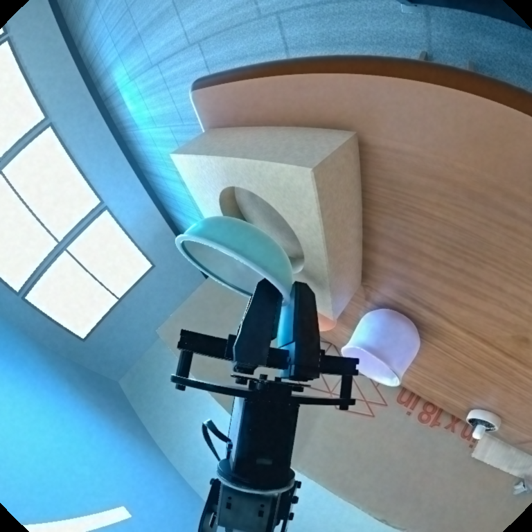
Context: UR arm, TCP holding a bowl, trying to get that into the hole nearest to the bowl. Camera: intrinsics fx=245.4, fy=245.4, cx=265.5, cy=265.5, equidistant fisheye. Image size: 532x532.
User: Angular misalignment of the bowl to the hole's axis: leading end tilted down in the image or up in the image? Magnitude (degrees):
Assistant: 15° up
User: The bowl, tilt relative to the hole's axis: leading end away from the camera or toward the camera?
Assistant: away
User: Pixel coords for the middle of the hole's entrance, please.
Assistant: (258,233)
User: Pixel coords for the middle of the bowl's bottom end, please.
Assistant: (250,240)
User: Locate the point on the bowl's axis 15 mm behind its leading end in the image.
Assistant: (237,262)
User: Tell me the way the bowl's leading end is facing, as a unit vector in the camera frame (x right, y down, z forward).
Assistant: [0.44, -0.84, 0.33]
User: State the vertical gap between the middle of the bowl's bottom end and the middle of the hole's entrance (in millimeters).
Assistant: 8.6
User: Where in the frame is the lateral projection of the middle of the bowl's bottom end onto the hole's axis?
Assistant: (248,242)
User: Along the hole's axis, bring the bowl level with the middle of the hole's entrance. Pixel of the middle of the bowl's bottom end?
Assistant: (259,231)
